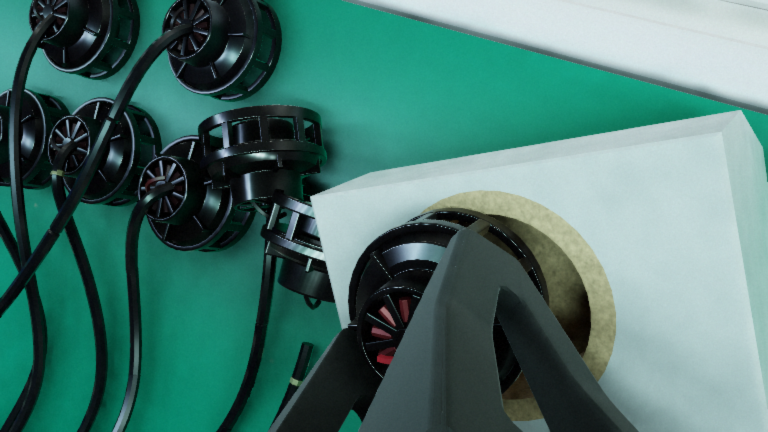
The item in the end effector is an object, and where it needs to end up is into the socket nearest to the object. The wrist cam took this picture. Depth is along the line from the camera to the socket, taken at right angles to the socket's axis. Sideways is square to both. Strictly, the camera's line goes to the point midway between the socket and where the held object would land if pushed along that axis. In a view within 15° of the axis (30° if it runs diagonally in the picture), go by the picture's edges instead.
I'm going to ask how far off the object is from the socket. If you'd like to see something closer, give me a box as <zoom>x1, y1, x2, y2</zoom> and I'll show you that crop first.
<zoom>310, 22, 720, 432</zoom>
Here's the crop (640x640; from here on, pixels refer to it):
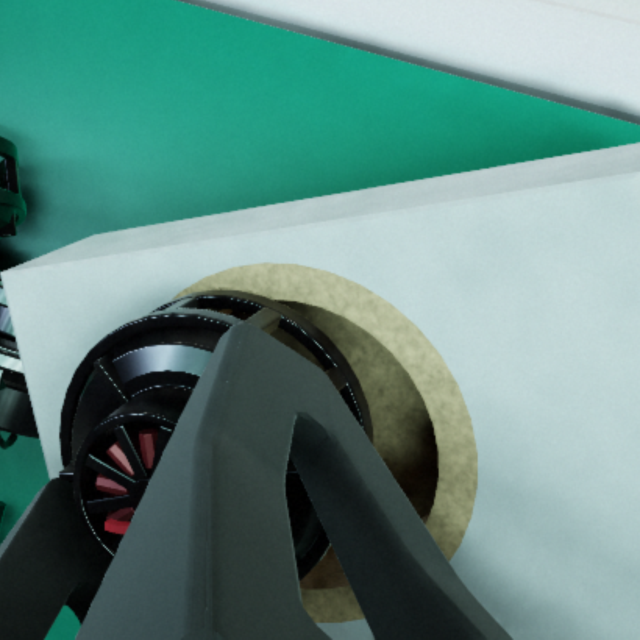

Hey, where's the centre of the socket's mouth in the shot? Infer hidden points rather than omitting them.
[287, 447]

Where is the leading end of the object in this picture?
[235, 427]

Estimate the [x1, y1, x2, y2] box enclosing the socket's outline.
[152, 300, 438, 589]

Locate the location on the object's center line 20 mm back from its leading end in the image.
[172, 480]

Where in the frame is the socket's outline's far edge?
[191, 527]

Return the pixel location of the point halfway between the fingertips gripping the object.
[177, 430]

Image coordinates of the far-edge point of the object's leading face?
[147, 504]

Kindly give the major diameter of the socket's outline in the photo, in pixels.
310

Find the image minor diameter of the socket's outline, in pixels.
265

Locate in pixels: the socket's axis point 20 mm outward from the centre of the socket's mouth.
[226, 502]

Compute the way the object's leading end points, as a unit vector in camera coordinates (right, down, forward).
[0.46, -0.24, 0.85]

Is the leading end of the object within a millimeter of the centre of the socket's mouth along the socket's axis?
Yes

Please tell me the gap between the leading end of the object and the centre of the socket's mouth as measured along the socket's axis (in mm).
0.7

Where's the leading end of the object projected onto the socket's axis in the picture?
[285, 449]

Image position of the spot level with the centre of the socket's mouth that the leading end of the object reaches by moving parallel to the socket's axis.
[238, 425]

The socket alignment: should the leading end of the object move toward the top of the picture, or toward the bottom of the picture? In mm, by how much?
6.4 mm down

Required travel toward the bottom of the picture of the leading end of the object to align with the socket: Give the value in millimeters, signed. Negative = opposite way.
6.4

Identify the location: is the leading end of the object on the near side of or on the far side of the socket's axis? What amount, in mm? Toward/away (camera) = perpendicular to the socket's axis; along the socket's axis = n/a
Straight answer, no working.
3.6 mm to the far side

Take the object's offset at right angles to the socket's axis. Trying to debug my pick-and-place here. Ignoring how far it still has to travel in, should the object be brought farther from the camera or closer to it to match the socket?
Closer
